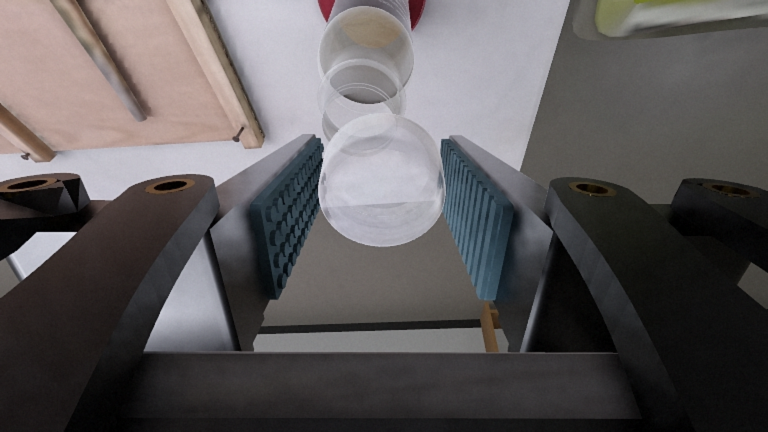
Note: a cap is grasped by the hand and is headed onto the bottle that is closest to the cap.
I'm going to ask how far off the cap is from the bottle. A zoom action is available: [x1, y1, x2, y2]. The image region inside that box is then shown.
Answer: [240, 50, 500, 310]
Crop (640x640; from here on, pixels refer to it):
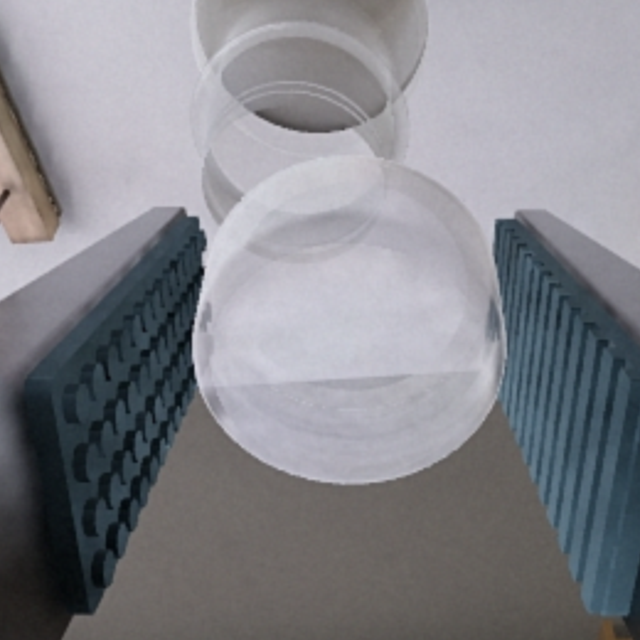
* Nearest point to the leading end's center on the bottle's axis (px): (280, 310)
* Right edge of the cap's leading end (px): (493, 308)
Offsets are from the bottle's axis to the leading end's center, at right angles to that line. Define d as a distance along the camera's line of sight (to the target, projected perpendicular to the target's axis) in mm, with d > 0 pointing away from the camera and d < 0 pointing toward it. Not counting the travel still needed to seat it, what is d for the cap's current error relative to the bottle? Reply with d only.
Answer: -3.9
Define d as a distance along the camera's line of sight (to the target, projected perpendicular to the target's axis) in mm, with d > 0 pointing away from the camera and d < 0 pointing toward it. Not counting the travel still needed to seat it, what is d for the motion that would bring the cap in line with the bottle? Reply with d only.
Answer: 3.9
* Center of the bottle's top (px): (294, 182)
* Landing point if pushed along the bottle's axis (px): (354, 168)
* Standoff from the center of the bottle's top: 3.34 cm
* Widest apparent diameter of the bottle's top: 189 px
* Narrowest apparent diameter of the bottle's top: 161 px
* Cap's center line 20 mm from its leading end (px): (348, 371)
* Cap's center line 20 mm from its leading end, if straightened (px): (348, 399)
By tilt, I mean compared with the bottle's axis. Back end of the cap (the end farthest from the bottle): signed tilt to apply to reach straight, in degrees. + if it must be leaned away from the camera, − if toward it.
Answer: 14°
